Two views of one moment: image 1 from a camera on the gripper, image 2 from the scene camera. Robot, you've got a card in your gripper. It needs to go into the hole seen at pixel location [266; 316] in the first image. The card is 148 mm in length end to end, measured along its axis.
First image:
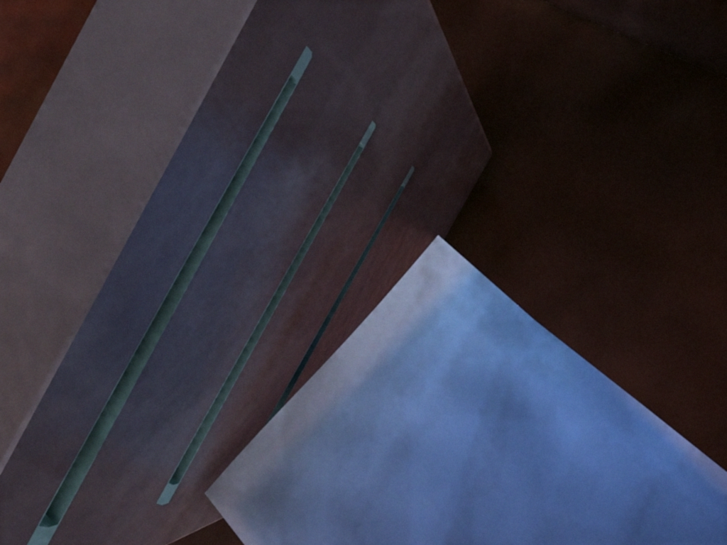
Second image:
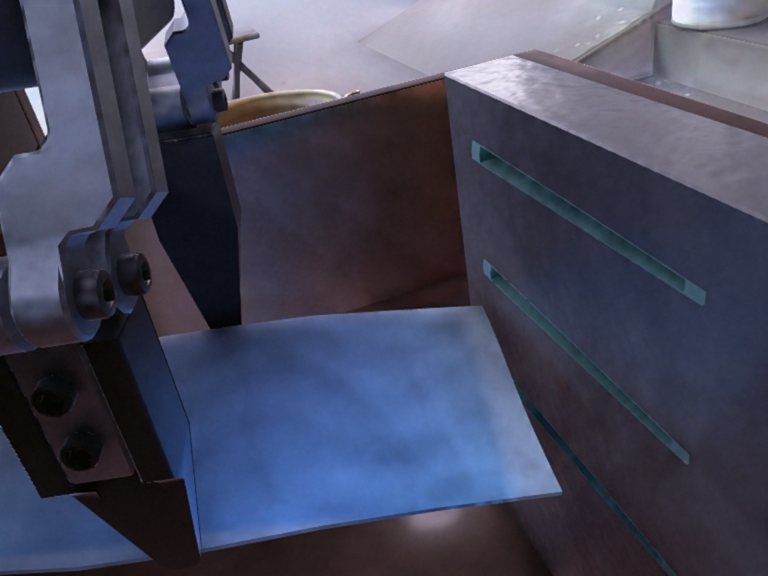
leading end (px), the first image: (316, 365)
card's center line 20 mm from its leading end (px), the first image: (383, 441)
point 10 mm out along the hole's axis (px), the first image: (309, 344)
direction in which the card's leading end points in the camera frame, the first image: [-0.65, -0.67, 0.35]
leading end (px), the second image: (517, 381)
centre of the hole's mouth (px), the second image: (562, 341)
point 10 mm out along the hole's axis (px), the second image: (523, 355)
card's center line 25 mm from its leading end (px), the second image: (414, 393)
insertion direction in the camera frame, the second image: [0.93, -0.30, 0.20]
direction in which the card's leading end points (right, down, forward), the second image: [0.99, -0.11, 0.03]
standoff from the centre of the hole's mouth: 9.7 mm
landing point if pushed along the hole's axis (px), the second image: (552, 369)
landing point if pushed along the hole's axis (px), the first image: (277, 341)

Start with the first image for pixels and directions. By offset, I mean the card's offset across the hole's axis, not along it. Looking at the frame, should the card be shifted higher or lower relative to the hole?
Higher

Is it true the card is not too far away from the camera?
No

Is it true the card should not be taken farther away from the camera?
Yes

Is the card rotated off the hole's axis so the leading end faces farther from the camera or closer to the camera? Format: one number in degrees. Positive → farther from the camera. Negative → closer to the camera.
2

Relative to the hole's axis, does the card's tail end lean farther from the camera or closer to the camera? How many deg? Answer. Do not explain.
2° closer

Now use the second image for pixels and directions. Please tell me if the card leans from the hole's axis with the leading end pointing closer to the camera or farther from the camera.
closer

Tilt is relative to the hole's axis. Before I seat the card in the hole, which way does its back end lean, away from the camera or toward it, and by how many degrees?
Away from the camera, by 8 degrees.

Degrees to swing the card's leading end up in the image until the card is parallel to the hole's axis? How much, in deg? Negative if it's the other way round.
13

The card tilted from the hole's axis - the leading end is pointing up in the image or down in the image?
down
